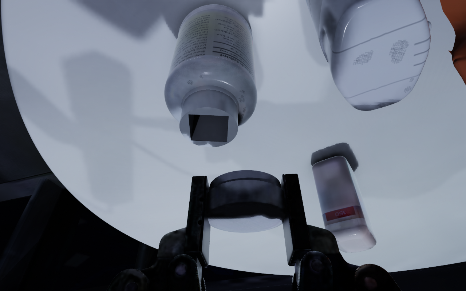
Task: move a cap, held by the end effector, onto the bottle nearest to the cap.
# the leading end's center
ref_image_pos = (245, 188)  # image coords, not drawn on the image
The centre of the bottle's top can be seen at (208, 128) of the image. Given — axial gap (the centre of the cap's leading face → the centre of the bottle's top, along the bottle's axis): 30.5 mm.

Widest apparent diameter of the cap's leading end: 71 px
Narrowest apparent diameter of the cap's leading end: 33 px
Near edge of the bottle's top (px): (207, 107)
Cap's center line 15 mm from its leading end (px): (246, 216)
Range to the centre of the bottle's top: 15.3 cm
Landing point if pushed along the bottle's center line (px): (243, 143)

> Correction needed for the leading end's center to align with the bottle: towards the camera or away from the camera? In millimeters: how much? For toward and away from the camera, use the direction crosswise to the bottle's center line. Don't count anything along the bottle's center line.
Towards, 11 mm

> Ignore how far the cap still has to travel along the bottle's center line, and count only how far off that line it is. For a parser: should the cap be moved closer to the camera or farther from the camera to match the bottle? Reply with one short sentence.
It should be moved closer to the camera.

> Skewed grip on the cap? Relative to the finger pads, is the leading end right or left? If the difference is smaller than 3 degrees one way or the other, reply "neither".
neither

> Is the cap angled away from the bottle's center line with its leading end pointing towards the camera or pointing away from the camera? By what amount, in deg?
Towards, 3 degrees
